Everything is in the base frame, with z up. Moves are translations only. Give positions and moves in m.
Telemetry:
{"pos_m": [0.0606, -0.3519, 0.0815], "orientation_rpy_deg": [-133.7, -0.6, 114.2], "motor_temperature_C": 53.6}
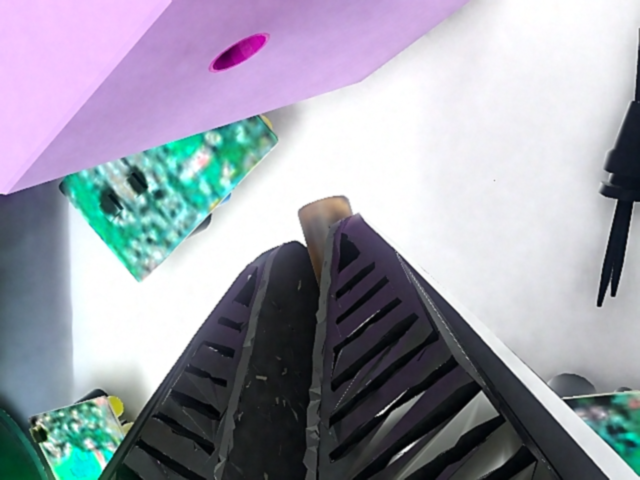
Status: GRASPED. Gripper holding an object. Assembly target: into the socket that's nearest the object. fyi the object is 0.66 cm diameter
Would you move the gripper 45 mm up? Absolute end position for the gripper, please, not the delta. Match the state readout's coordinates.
[0.0606, -0.3519, 0.1265]
